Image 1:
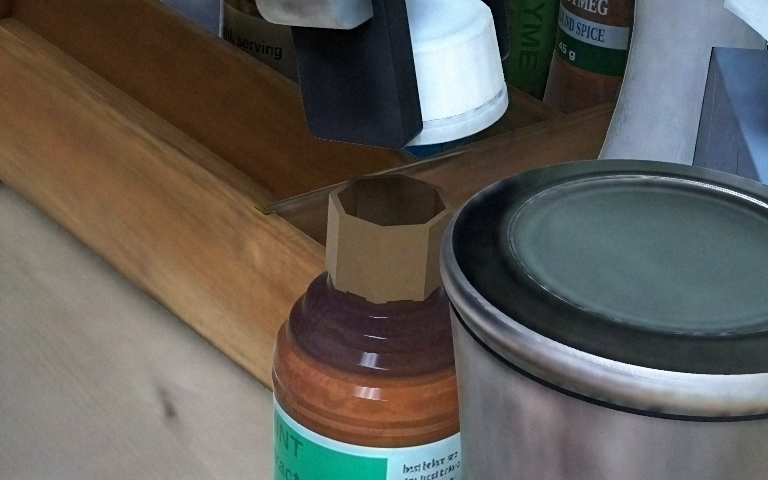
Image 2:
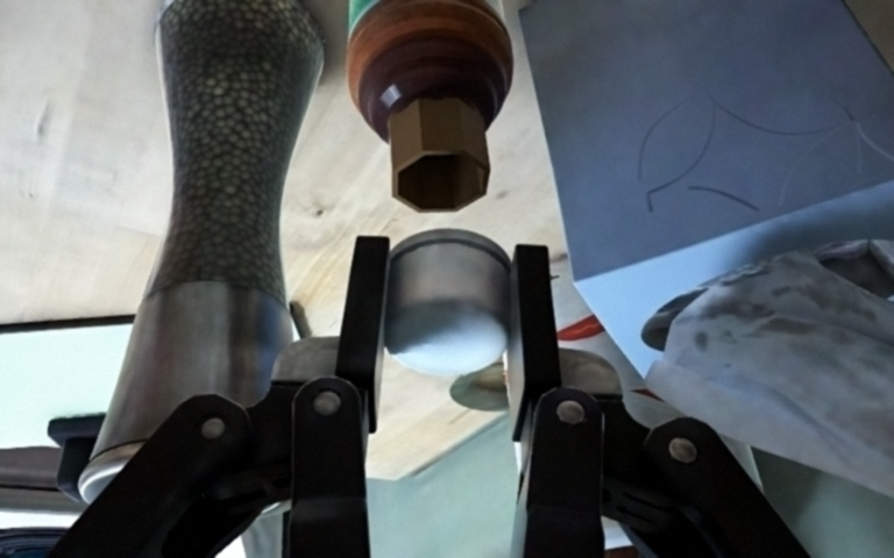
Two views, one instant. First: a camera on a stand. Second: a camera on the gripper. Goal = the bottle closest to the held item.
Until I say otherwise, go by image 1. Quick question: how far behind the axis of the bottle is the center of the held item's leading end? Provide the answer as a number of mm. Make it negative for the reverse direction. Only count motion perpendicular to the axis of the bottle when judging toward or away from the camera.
-2.8
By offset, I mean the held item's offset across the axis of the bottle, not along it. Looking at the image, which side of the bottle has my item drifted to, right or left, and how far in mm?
Right, 6.1 mm
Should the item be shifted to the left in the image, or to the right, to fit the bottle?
It should be shifted to the left.
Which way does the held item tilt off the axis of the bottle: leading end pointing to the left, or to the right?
Right
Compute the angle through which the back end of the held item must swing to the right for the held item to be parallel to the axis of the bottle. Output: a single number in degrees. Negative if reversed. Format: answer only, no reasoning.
11
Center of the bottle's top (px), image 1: [391, 201]
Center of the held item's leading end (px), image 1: [430, 110]
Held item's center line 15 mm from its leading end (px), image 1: [420, 38]
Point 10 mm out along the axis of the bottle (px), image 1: [394, 155]
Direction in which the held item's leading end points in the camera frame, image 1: [0.13, 0.87, 0.47]
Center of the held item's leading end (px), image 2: [447, 274]
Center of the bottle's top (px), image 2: [440, 183]
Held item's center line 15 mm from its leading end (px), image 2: [446, 325]
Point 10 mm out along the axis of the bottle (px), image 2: [443, 217]
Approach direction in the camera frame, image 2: [-0.08, -0.85, 0.52]
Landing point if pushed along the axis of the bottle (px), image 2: [441, 200]
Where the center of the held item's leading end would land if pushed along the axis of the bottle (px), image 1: [422, 210]
